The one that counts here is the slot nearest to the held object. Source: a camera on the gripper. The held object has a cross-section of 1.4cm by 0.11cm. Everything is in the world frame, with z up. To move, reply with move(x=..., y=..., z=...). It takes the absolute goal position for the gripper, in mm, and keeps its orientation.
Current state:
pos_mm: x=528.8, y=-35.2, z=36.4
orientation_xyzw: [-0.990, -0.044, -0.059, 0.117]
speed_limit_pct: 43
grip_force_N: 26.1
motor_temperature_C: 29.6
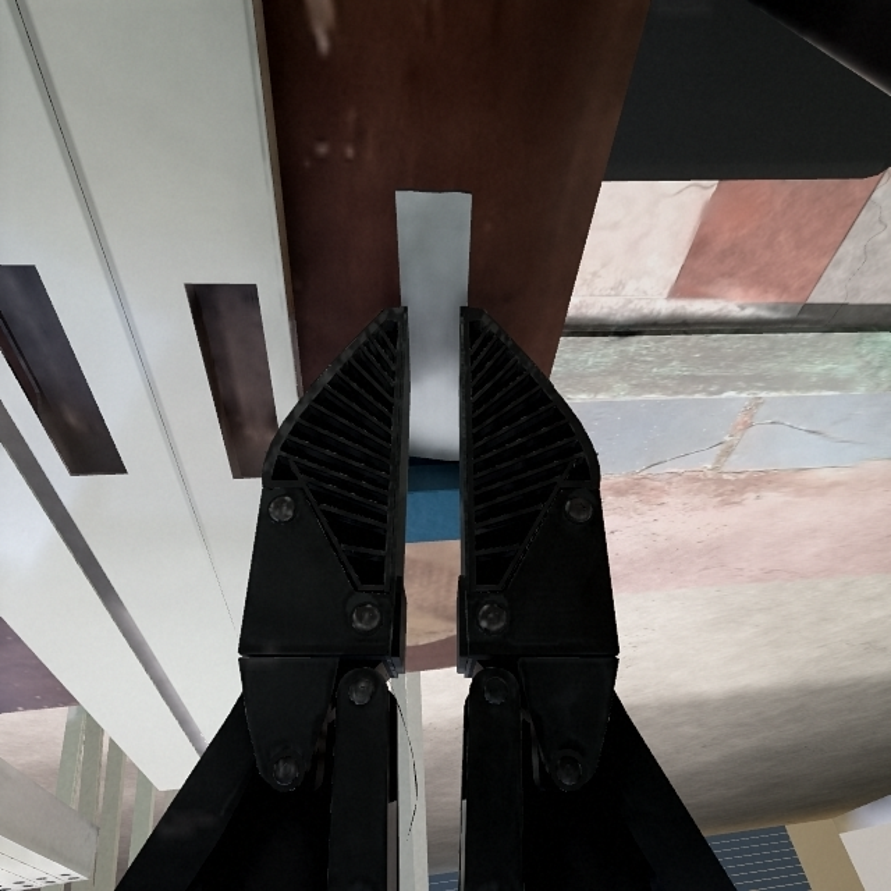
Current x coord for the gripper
528.8
